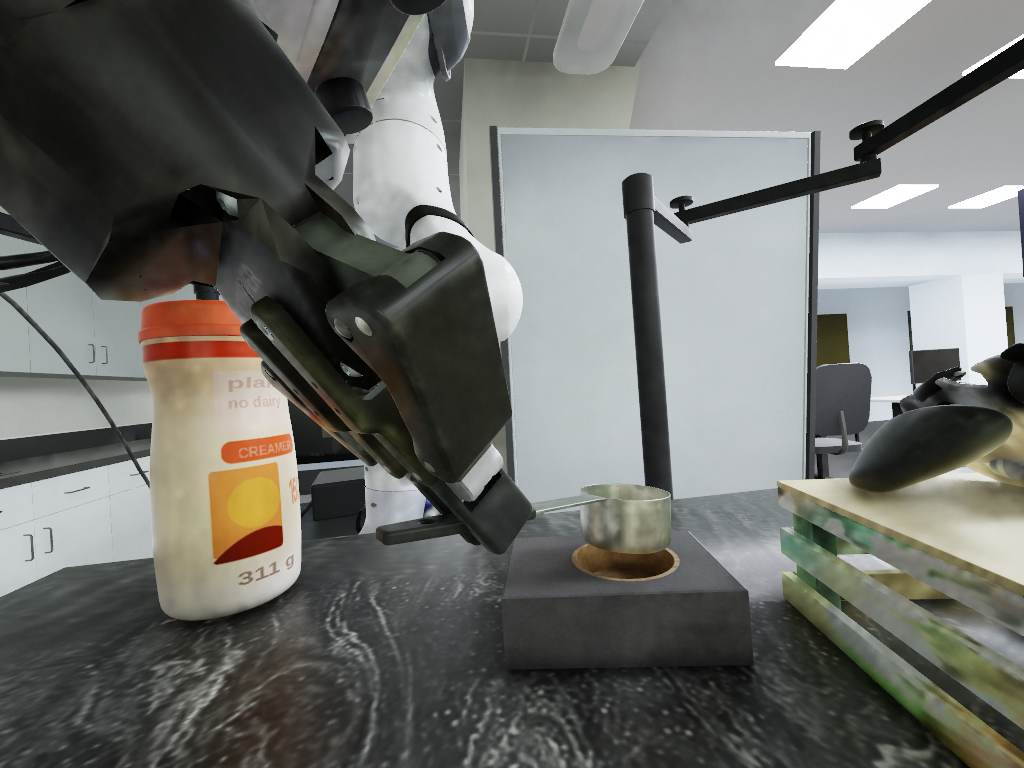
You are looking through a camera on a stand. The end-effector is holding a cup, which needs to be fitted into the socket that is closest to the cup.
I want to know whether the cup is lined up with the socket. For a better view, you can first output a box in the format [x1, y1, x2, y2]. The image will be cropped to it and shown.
[530, 420, 730, 620]
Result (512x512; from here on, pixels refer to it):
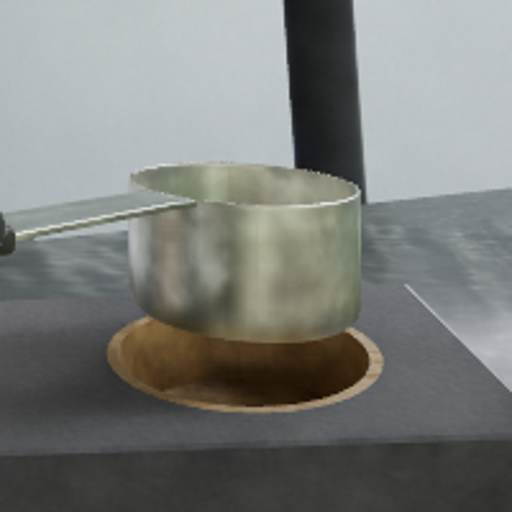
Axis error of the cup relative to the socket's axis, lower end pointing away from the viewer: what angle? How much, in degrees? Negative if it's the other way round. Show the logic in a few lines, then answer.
Lower end at [242, 310]
20 mm back along its center line: [242, 202]
If it were straight, that would be at [234, 204]
The difference has a component of 1.9 px away from the viewer
At about 1.44 px/mm, that's 1.9 / 1.44 = 1.3 mm
Its top leans asin(1.3 / 20) = 4° that way, so its lower end points toward the viewer
Final answer: -4
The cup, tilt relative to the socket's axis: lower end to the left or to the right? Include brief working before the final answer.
Lower end at [242, 310]
20 mm back along its center line: [242, 202]
If it were straight, that would be at [234, 204]
The difference has a component of 7.5 px to the right
At about 5.45 px/mm, that's 7.5 / 5.45 = 1.4 mm
Its top leans asin(1.4 / 20) = 4° that way, so its lower end points to the left
Final answer: Left
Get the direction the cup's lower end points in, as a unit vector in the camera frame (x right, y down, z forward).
[-0.01, 1.00, -0.05]
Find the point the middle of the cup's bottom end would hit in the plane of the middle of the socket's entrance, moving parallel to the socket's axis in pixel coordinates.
[245, 350]
